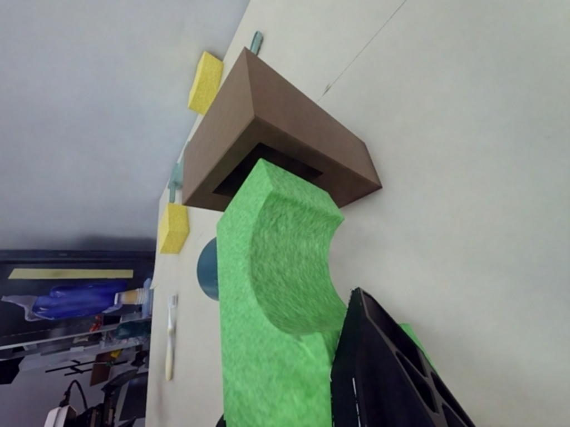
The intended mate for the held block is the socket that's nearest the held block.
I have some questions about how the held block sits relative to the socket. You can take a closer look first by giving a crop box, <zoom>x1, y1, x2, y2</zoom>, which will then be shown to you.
<zoom>150, 87, 490, 427</zoom>
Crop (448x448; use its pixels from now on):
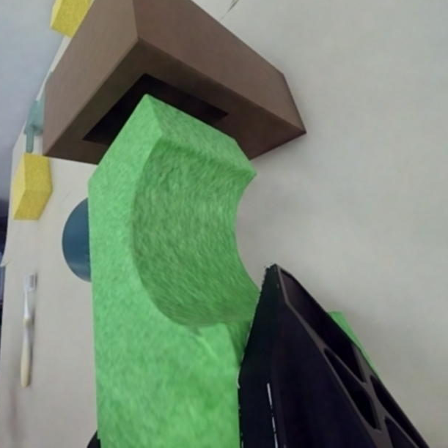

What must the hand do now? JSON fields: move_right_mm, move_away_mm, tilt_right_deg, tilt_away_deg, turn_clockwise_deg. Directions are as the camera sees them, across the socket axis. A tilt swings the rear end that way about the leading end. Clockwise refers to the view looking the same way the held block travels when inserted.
{"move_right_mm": -0.7, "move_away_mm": -0.2, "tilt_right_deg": -6, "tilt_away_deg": 20, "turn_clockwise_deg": 1}
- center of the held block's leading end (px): (162, 158)
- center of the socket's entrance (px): (155, 126)
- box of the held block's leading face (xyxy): [86, 91, 234, 201]
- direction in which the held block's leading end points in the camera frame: [-0.25, -0.70, 0.66]
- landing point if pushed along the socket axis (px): (157, 126)
